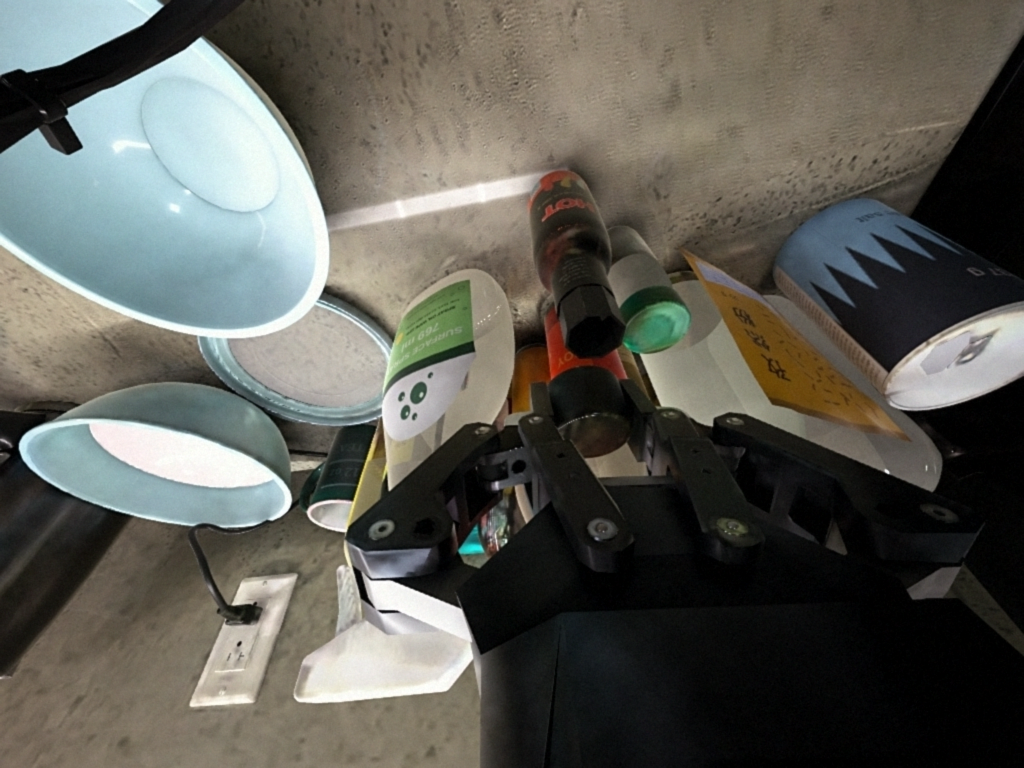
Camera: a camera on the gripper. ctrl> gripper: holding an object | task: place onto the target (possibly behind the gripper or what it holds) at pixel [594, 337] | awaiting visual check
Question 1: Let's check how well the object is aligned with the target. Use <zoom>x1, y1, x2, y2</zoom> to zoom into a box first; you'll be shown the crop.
<zoom>480, 300, 660, 480</zoom>
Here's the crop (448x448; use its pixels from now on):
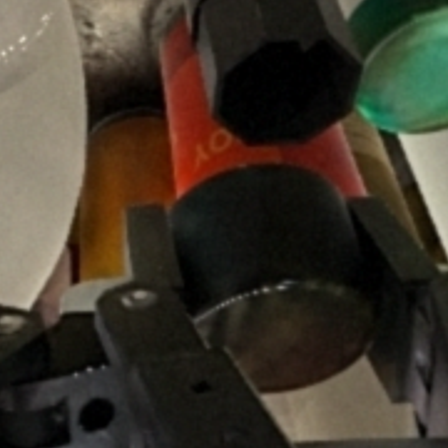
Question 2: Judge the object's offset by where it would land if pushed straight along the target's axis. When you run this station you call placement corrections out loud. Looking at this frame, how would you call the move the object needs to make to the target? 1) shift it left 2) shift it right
2
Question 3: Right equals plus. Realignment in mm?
12 mm
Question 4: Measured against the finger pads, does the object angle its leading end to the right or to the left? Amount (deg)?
left, 1.3°
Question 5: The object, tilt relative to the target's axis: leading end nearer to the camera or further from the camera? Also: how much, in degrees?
nearer, 0.3°
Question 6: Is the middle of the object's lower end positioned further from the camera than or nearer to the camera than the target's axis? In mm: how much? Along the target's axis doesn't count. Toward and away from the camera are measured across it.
further, 12 mm
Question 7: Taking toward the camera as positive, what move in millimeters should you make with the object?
12 mm
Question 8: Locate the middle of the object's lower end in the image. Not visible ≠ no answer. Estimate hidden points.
(251, 228)
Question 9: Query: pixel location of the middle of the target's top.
(285, 93)
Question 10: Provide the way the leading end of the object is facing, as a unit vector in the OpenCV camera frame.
[-0.04, -0.74, 0.68]
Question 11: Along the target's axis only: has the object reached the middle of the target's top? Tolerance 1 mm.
no
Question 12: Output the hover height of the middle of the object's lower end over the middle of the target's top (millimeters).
20 mm
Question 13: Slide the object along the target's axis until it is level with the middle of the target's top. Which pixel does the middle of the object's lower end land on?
(235, 152)
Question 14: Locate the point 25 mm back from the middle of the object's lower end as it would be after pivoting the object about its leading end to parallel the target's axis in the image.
(277, 341)
